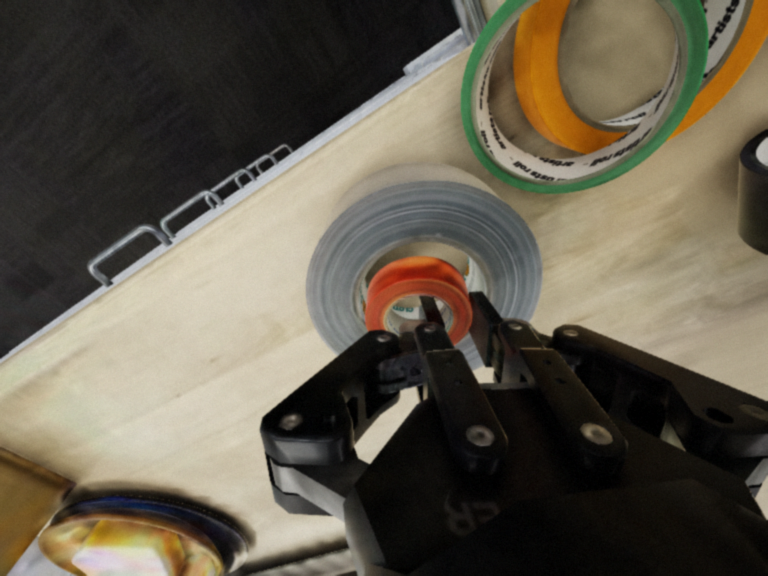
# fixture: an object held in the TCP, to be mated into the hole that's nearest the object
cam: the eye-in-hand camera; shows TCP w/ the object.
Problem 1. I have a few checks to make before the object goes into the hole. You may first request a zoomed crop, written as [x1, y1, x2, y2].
[270, 140, 540, 410]
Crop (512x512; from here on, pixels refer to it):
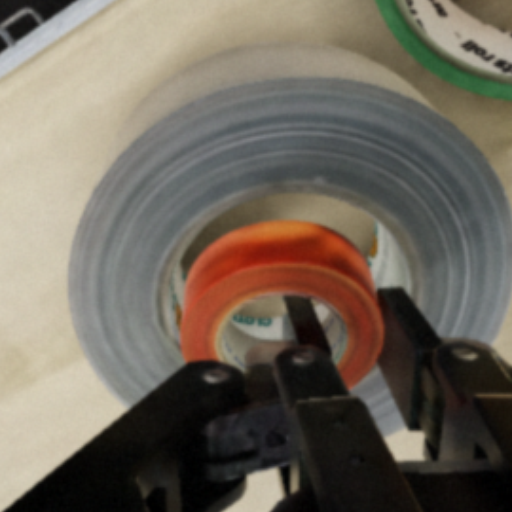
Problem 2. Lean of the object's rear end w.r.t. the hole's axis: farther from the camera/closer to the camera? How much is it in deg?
farther, 5°
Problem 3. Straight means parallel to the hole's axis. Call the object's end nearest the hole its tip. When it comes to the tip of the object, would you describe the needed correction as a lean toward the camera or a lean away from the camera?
Away
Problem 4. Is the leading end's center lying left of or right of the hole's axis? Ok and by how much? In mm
left, 2.6 mm
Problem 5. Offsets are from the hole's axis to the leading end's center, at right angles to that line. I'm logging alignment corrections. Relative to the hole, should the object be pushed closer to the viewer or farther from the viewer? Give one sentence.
It should be pushed farther from the viewer.
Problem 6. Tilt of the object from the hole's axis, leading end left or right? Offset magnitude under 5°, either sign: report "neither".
neither
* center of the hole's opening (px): (288, 304)
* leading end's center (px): (278, 298)
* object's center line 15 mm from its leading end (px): (282, 333)
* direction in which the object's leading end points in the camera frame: [0.00, -0.61, 0.79]
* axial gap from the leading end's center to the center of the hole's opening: 12.1 mm
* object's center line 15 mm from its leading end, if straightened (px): (283, 329)
